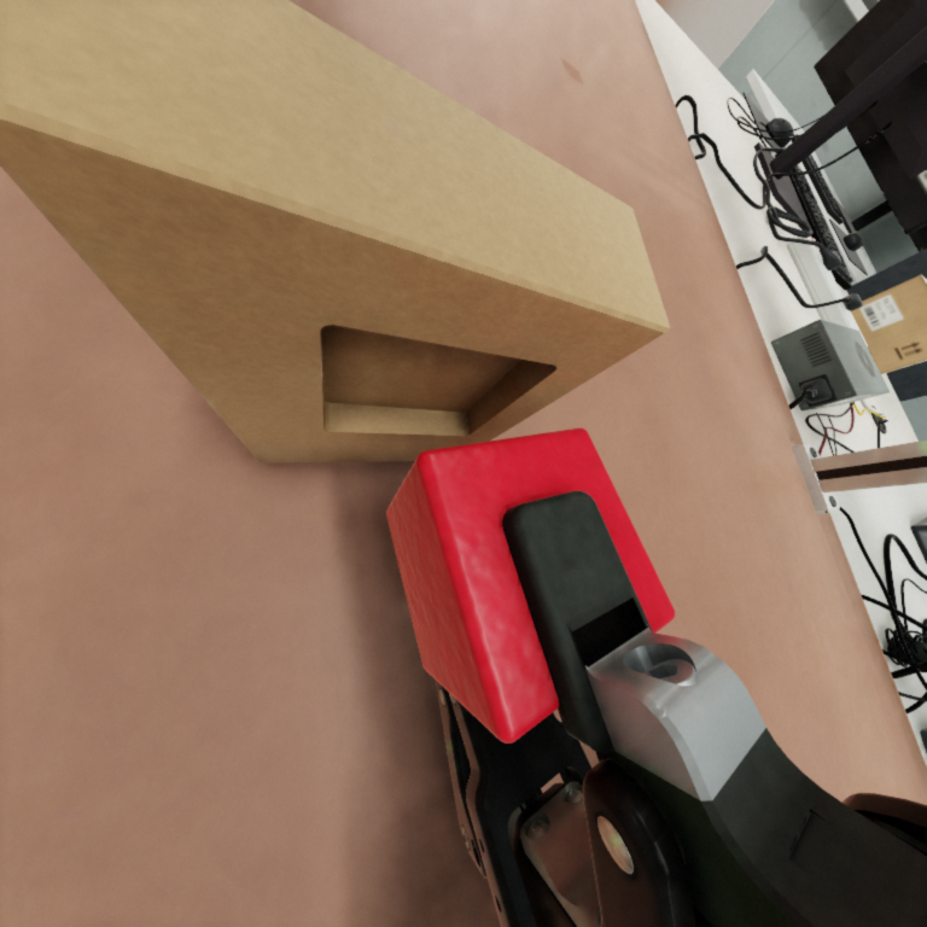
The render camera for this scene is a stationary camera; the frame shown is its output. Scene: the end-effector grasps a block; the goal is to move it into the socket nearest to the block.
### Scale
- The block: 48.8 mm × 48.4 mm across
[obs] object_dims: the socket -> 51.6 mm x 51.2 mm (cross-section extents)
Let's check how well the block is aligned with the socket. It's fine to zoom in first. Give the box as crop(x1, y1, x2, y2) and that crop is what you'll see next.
crop(190, 240, 730, 780)
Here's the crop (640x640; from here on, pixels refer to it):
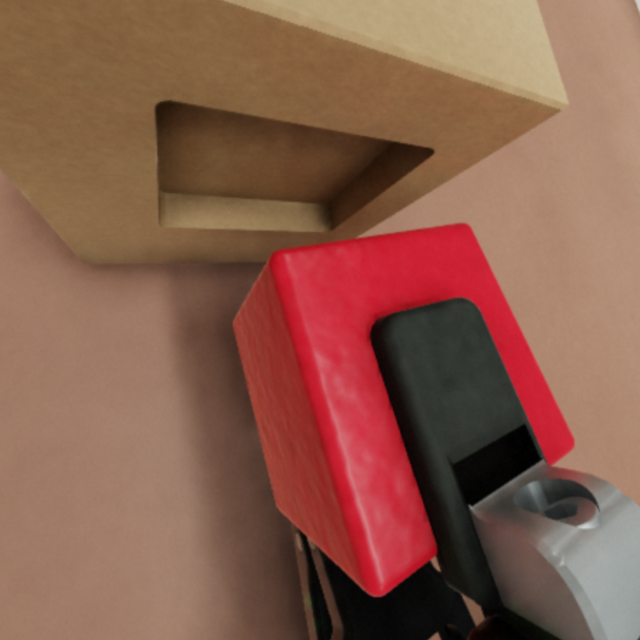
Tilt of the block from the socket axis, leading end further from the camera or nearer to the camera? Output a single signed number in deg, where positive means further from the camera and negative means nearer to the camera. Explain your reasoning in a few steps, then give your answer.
If it were straight, the block would be seen about 80° from end-on
It's seen about 76° from end-on
Its back end leans 80 - 76 = 4° nearer to the camera, so its leading end points further from the camera
So: 4
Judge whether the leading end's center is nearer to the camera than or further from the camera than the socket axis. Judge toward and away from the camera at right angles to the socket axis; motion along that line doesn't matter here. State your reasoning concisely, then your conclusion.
Leading end at (337, 274), socket at (279, 193)
Gap along the axis ≈ 18.7 mm
Pushed straight in, it lands at (328, 206)
Its miss has a component of 17.5 px further from the camera
Scale that way ≈ 1.6 px/mm
Offset = 17.5 / 1.6 = 10.9 mm
So: Further
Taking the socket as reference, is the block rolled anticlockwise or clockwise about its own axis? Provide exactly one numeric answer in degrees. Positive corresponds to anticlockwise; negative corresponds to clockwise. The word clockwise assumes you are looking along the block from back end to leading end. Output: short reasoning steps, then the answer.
Across its leading end, its midline runs from (244, 292) to (408, 259)
Matched to the socket, that would run from (245, 292) to (407, 260)
So it's rolled about 1° anticlockwise
So: 1
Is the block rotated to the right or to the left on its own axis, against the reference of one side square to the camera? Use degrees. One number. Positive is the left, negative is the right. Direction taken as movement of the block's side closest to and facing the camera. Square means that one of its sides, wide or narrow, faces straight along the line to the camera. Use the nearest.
-30
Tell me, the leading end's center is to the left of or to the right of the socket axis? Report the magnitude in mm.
Right, 11.9 mm
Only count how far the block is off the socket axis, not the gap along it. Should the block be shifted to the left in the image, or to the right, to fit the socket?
It should be shifted to the left.
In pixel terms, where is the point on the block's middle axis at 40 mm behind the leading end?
(394, 438)
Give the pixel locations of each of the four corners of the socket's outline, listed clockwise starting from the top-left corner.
(153, 97), (439, 149), (329, 232), (159, 227)
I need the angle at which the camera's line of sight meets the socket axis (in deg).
65°
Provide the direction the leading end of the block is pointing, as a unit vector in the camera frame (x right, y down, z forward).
[-0.31, -0.91, 0.28]
